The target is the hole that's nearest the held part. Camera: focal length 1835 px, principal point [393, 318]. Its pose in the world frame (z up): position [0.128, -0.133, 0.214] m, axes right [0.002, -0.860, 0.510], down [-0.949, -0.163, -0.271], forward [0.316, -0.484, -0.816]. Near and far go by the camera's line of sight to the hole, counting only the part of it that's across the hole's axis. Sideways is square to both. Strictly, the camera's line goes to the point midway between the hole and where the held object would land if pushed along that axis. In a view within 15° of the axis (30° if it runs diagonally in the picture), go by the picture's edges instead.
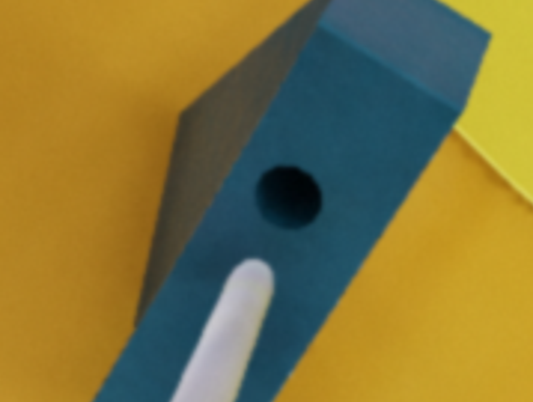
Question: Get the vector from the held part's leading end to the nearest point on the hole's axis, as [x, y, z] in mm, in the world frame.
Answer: [5.5, 0.3, 7.0]
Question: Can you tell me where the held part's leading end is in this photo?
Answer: [256, 272]
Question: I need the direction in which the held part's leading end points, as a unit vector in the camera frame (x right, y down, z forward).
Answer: [0.10, -0.44, 0.89]
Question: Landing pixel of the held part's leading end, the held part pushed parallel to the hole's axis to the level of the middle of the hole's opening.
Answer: [260, 265]
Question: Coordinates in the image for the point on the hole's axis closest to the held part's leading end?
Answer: [284, 204]
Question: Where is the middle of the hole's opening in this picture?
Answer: [288, 197]
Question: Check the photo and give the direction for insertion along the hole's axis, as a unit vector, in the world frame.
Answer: [0.69, -0.49, -0.53]
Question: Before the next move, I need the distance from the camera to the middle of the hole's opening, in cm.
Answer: 19.9 cm
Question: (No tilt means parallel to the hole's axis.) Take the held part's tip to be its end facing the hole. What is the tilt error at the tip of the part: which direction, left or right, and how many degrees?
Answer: Left, 3°
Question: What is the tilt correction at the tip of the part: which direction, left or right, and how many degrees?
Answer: Right, 3°
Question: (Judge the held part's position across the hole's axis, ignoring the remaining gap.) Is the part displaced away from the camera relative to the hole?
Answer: Yes
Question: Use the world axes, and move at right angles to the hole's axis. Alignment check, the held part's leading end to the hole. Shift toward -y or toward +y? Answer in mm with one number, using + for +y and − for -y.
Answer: 0.3
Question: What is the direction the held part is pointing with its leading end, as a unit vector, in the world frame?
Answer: [0.70, -0.45, -0.56]
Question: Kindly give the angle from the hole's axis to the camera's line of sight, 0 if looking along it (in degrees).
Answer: 25°
